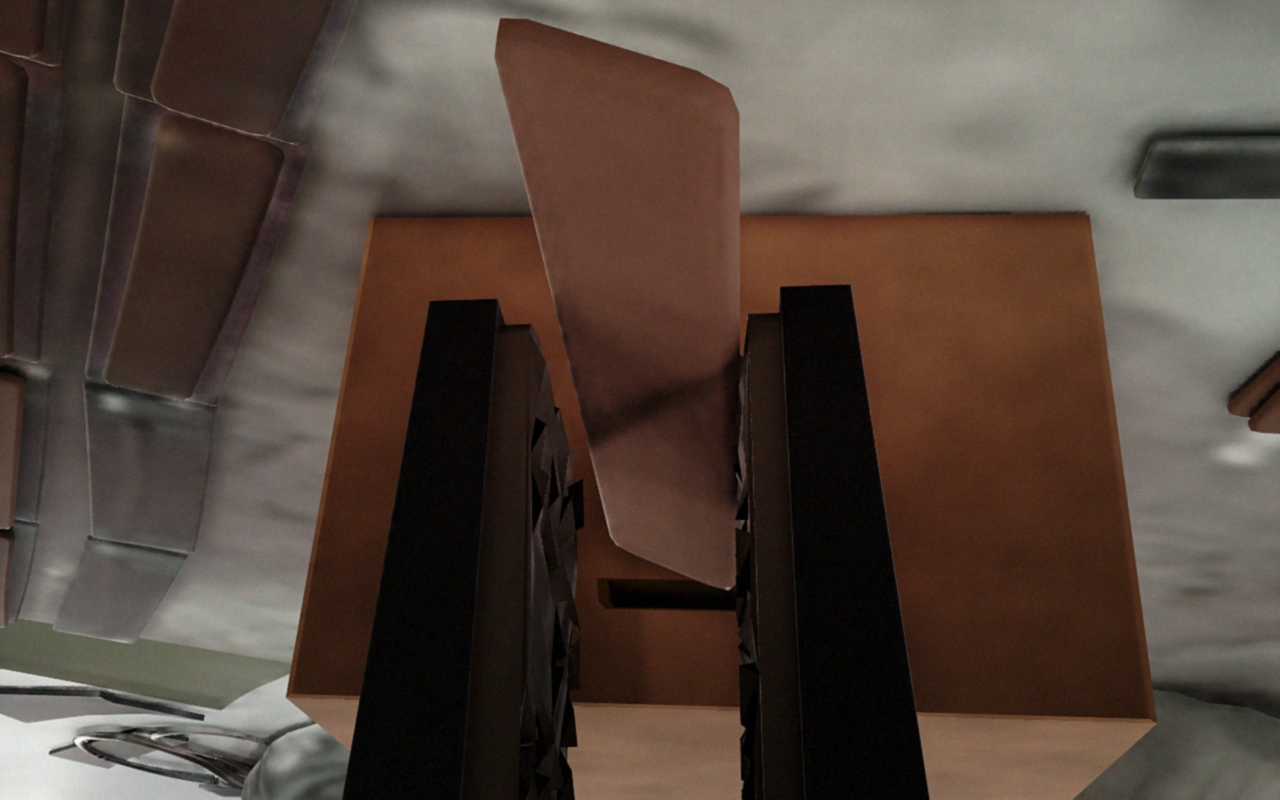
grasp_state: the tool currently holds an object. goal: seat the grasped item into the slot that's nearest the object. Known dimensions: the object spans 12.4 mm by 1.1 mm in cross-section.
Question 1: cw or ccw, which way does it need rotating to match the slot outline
ccw

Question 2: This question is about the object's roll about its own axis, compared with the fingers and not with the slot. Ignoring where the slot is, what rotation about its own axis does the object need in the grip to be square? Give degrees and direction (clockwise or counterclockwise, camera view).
24° counterclockwise

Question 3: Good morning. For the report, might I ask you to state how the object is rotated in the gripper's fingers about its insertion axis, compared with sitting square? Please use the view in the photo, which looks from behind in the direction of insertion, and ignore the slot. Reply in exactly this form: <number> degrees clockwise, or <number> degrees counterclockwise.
24 degrees clockwise
